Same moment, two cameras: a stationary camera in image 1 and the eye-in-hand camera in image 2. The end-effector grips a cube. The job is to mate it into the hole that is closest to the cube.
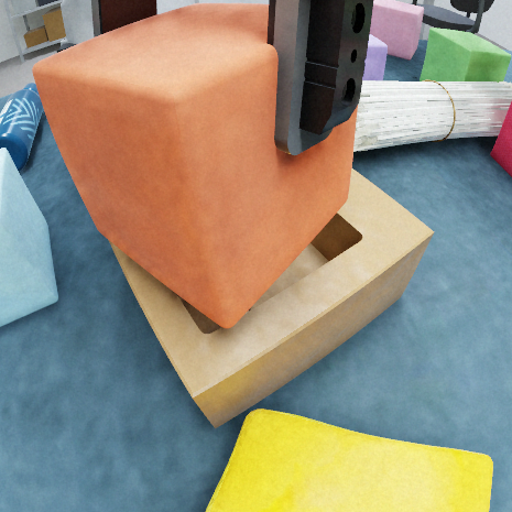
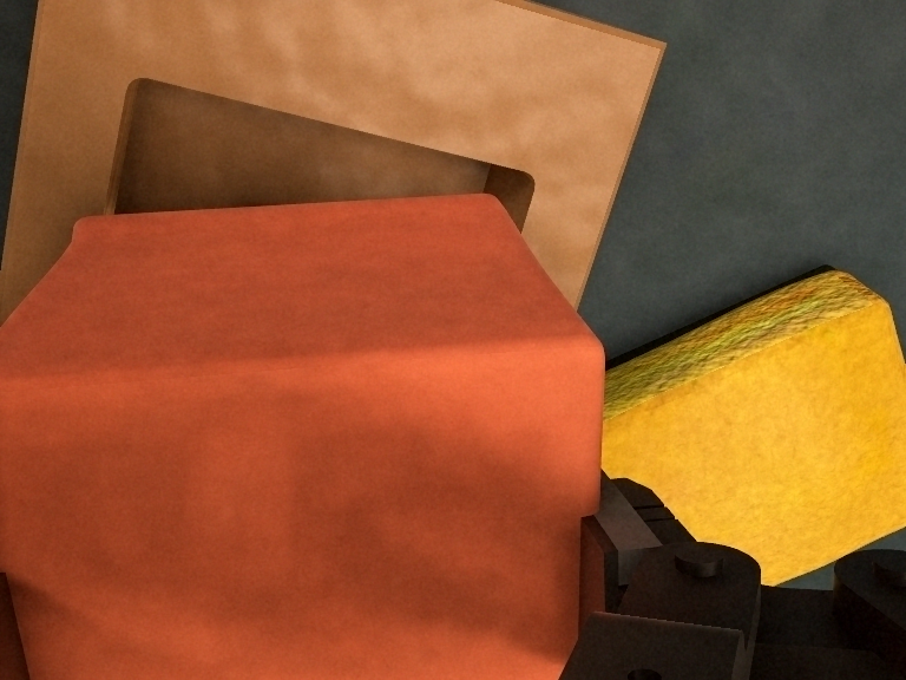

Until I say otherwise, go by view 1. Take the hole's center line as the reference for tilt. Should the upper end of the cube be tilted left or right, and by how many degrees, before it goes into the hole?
Right, 2 degrees
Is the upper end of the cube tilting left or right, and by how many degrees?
Left, 2 degrees
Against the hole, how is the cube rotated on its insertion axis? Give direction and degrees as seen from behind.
Anticlockwise 17°
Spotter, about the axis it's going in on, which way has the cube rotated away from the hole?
Counterclockwise
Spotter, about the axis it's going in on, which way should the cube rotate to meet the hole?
Clockwise
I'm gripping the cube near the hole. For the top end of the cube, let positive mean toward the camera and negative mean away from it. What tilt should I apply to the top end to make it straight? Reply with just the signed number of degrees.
3
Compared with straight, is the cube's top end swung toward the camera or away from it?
The top end is swung away from the camera.
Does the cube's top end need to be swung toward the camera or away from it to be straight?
The top end needs to be swung toward the camera.
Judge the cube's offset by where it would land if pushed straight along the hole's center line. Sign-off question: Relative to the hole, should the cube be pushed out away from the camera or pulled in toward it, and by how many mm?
Out away from the camera, 6.9 mm
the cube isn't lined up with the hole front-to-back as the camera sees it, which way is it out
forward, toward the camera
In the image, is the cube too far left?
Yes
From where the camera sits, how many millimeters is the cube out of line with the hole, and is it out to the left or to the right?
6.6 mm, to the left
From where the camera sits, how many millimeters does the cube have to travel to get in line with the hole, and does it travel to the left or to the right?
6.6 mm, to the right
